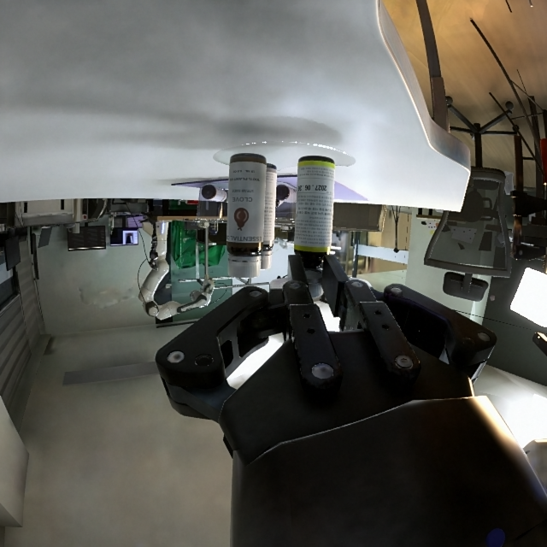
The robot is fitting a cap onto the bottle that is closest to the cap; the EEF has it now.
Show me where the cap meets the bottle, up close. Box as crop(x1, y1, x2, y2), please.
crop(250, 230, 350, 330)
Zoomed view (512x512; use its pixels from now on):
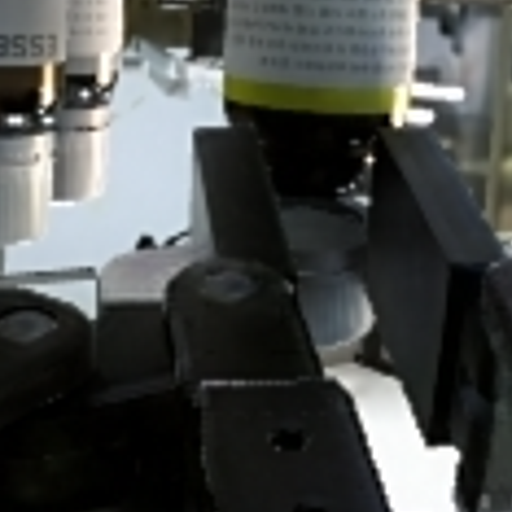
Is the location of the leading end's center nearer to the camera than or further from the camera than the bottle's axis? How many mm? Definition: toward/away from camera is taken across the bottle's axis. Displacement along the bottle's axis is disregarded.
Unclear from this view: somewhere between 9.0 mm nearer and 5.0 mm further. A closer look or another angle would help.
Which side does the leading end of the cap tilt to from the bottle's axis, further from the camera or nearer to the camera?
Nearer
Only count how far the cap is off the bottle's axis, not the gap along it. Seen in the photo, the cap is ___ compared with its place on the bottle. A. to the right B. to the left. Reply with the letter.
B
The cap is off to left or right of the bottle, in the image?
Left
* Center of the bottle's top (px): (310, 187)
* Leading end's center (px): (300, 217)
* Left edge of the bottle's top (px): (247, 182)
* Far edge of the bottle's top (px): (311, 176)
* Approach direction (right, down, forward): [0.04, -0.98, -0.20]
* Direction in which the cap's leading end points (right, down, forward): [0.01, -0.93, -0.38]
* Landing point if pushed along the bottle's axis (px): (302, 188)
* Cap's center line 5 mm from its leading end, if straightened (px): (297, 255)
